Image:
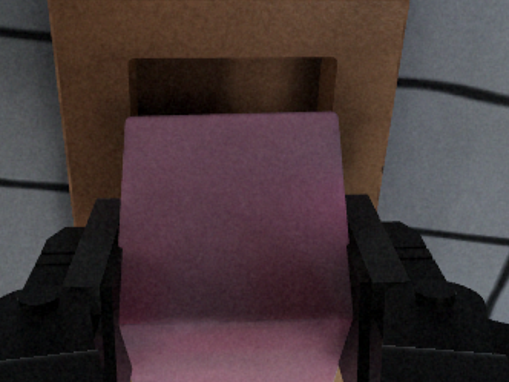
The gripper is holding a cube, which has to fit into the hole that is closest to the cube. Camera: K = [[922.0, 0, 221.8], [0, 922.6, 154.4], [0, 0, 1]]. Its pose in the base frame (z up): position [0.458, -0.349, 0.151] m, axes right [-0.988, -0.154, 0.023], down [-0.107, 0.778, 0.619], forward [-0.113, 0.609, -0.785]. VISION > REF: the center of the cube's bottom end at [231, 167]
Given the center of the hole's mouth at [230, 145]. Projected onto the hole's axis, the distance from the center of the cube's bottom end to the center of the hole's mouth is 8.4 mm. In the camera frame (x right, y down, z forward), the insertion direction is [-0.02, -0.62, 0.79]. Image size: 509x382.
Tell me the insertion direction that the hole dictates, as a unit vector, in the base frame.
[0.00, 0.00, -1.00]

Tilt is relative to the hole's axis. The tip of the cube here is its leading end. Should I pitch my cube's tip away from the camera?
Yes.

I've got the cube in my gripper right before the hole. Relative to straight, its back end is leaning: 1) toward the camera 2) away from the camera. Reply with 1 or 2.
2

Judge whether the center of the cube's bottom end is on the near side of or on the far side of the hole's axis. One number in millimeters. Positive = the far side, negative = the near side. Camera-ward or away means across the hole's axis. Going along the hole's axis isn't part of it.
-2

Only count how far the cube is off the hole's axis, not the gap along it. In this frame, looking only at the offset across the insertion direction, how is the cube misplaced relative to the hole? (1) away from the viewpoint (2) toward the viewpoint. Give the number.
2

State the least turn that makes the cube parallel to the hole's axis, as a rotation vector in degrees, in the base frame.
[21, 3, 0]

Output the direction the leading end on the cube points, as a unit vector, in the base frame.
[0.05, -0.36, -0.93]

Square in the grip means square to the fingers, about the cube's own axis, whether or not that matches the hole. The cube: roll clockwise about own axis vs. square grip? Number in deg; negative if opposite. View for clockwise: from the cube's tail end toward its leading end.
0

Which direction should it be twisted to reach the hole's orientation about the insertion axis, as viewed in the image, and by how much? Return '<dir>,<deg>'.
clockwise,2

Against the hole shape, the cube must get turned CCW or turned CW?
CW

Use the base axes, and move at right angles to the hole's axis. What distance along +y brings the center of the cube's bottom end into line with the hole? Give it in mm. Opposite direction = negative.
2

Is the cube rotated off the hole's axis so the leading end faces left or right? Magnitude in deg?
1 degree right

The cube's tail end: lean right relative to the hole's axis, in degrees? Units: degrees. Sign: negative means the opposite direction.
-1
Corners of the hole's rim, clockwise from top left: [126, 57], [338, 57], [320, 221], [136, 222]
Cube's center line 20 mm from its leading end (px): [234, 275]
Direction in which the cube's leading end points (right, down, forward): [-0.02, -0.86, 0.51]
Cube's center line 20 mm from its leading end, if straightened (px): [235, 248]
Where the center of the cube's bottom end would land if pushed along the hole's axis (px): [230, 137]
